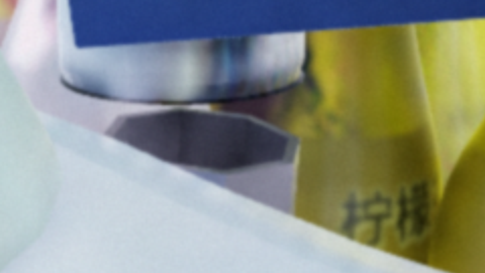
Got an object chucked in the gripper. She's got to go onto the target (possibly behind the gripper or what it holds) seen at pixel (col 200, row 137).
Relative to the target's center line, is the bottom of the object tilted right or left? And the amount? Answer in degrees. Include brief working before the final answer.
Bottom at (179, 74)
10 mm back along its center line: (177, 0)
If it were straight, that would be at (183, 1)
The difference has a component of 5.8 px left
At about 7.72 px/mm, that's 5.8 / 7.72 = 0.8 mm
Its top leans asin(0.8 / 10) = 5° that way, so its bottom points right
Answer: 5° right
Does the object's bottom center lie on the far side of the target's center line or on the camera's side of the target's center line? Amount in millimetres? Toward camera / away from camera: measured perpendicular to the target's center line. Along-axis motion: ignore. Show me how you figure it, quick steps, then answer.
Bottom at (179, 74), target at (200, 137)
Gap along the axis ≈ 8.2 mm
Pushed straight on, it lands at (175, 132)
Its miss has a component of 3.8 px away from the camera
Scale that way ≈ 2.41 px/mm
Offset = 3.8 / 2.41 = 1.6 mm
Answer: 1.6 mm to the far side
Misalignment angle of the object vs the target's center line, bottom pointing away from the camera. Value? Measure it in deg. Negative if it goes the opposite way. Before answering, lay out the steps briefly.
If it were straight, the object would be seen about 74° from end-on
It's seen about 77° from end-on
Its top leans 77 - 74 = 3° away from the camera, so its bottom points towards the camera
Answer: -3
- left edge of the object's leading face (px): (60, 75)
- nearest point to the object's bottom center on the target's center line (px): (203, 79)
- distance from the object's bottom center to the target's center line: 3.6 mm
